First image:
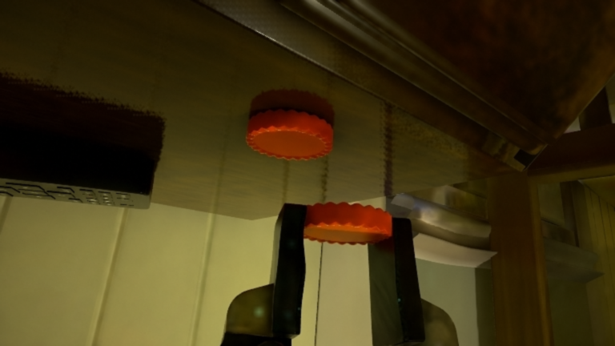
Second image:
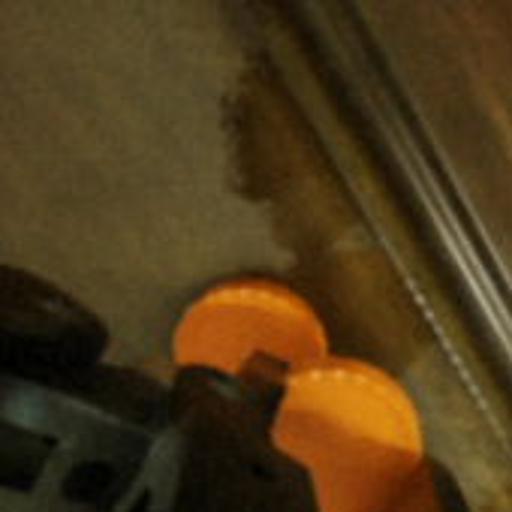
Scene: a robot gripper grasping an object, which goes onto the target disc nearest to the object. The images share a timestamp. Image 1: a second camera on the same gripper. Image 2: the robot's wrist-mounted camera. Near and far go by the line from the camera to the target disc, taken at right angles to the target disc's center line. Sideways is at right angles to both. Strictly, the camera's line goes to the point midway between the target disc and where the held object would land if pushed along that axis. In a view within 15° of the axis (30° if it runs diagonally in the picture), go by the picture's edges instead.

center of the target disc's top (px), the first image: [289, 146]
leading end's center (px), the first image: [343, 215]
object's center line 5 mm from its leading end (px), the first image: [342, 230]
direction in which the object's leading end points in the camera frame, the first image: [0.07, -0.93, 0.37]
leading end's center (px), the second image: [333, 436]
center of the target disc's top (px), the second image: [248, 359]
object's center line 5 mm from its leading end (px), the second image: [331, 448]
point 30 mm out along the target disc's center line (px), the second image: [212, 428]
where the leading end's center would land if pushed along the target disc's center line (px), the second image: [345, 379]
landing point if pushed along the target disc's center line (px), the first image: [346, 146]
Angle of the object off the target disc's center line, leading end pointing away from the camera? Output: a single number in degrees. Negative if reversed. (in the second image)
5
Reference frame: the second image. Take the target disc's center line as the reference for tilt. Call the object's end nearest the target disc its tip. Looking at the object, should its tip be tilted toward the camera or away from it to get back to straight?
toward
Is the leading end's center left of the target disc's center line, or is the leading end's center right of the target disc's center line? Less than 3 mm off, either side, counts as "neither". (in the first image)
right
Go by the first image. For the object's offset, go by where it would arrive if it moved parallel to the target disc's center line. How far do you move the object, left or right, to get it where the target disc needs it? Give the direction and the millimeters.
20.6 mm left
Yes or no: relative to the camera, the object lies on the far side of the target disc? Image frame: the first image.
No
